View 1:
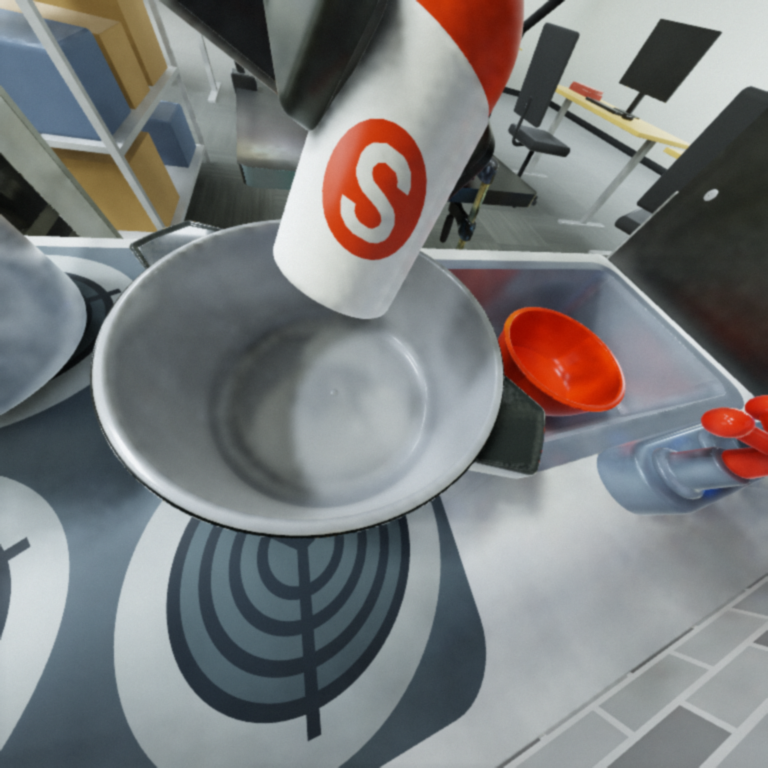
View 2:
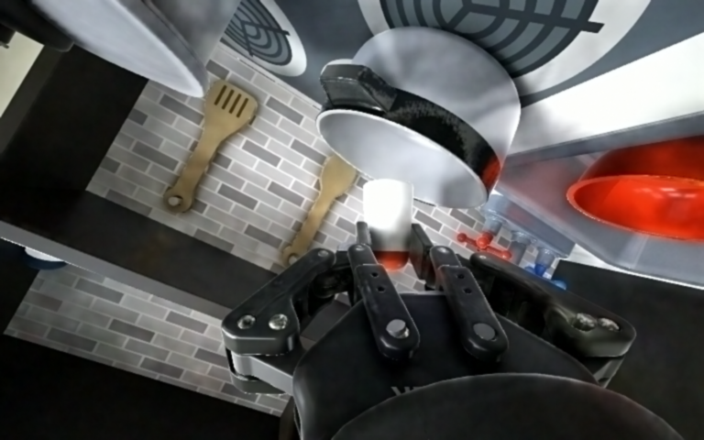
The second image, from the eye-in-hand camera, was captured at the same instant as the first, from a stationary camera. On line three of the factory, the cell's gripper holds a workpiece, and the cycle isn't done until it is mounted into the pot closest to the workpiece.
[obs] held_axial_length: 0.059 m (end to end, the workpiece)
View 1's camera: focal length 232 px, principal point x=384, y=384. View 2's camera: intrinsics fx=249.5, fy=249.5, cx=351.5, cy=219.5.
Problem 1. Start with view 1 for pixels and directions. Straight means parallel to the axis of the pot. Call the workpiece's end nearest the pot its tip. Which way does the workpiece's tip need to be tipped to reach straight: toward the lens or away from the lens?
Away from the lens, by 14°.
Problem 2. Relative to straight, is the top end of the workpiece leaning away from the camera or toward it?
It leans 14 degrees away from the camera.
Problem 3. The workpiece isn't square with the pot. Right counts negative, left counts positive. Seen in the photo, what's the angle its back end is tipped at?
-22°
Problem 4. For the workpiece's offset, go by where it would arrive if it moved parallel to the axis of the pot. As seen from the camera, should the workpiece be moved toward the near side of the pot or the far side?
near
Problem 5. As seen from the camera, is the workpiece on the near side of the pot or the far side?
far
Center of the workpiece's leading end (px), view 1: x=334, y=284
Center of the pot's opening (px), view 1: x=333, y=318
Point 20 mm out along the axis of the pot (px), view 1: x=333, y=264
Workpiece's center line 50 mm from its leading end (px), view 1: x=445, y=25
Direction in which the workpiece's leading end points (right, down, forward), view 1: [-0.51, 0.64, 0.58]
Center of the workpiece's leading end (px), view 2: x=388, y=184
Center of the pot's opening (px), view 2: x=394, y=168
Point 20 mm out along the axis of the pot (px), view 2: x=381, y=193
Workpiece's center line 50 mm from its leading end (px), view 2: x=387, y=257
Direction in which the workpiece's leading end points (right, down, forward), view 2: [0.03, -0.99, 0.11]
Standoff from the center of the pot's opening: 13 mm
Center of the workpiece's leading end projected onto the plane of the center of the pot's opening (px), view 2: x=396, y=168
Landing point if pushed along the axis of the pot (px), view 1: x=334, y=315
